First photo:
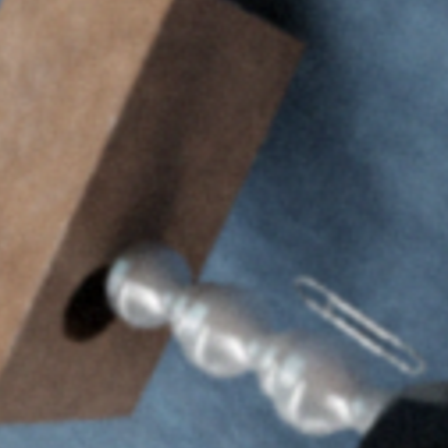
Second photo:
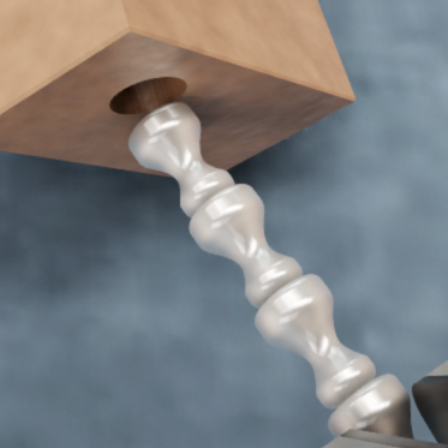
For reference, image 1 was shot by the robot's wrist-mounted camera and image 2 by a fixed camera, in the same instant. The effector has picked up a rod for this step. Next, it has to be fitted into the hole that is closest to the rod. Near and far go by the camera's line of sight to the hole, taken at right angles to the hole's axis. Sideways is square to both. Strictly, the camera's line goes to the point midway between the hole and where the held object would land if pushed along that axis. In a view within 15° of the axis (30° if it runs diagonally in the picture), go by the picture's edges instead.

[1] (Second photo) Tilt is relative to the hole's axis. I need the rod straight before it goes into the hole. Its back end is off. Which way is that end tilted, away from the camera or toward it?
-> Toward the camera.
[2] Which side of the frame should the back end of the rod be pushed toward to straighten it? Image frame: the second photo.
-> Left
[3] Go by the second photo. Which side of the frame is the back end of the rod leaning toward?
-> Right
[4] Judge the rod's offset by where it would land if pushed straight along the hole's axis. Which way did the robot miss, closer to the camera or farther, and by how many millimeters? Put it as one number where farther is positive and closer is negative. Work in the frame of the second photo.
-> +5.9 mm
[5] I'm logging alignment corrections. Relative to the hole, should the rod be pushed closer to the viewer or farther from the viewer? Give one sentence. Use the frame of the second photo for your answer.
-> It should be pushed closer to the viewer.
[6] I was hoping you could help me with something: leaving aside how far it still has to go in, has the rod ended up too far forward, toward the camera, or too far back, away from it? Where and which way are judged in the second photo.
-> back
